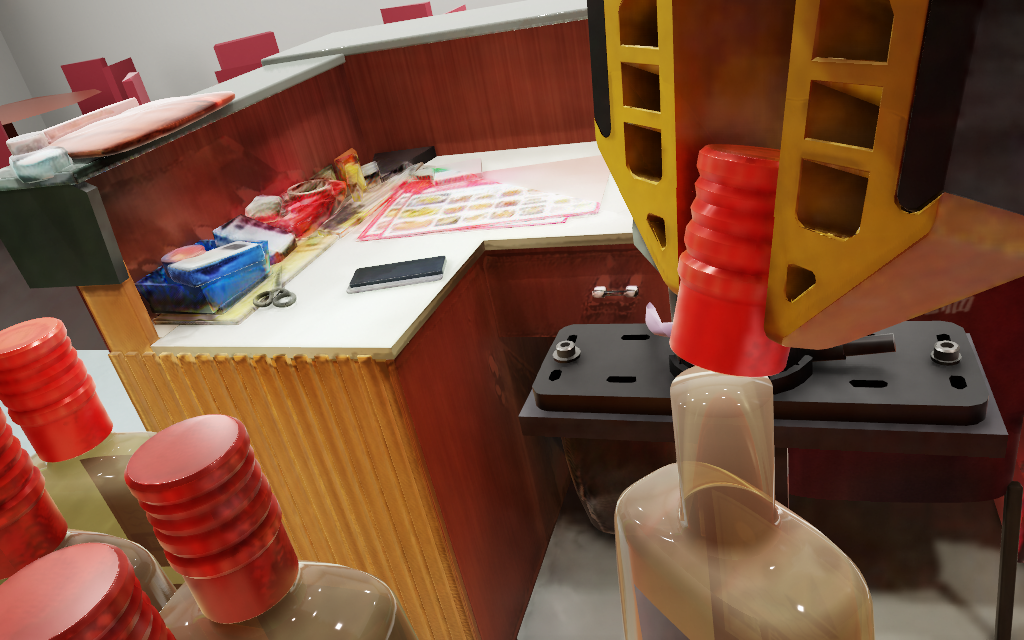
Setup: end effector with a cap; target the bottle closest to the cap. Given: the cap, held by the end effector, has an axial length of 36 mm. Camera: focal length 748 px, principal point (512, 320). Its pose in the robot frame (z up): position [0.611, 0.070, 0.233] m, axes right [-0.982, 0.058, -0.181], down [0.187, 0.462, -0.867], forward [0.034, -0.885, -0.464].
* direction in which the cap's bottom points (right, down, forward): [-0.10, 0.94, 0.34]
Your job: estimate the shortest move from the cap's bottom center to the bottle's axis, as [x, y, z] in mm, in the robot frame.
[1.6, 0.9, 0.0]
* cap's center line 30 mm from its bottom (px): (760, 192)
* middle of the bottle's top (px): (720, 388)
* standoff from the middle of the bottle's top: 6.3 mm
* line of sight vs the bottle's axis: 55.3°
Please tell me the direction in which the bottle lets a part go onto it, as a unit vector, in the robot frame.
[0.00, 0.00, -1.00]
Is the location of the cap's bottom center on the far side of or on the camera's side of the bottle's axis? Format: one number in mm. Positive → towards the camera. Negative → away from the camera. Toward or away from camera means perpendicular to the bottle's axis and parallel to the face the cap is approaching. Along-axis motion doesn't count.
-1.3
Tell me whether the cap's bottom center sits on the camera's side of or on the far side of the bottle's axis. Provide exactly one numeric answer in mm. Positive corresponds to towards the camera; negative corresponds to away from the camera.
-1.3
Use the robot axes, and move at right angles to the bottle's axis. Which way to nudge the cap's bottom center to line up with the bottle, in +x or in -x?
+x
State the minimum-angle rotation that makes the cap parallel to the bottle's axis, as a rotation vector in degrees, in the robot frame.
[-7, 16, 0]
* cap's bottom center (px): (726, 355)
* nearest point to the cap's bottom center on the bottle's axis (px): (718, 359)
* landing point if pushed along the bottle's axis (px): (727, 384)
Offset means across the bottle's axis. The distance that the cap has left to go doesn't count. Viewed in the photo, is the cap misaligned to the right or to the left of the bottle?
Right
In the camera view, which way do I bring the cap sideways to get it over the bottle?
To the left
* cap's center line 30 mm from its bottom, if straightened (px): (717, 201)
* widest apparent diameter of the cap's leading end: 118 px
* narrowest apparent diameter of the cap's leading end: 39 px
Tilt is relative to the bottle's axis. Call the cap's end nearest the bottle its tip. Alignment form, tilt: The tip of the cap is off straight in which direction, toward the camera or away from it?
The tip is off straight by 11.6° toward the camera.
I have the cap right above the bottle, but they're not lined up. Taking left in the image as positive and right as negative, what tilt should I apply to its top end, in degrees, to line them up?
13.7°
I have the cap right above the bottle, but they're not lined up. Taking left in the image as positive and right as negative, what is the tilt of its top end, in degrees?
-13.7°
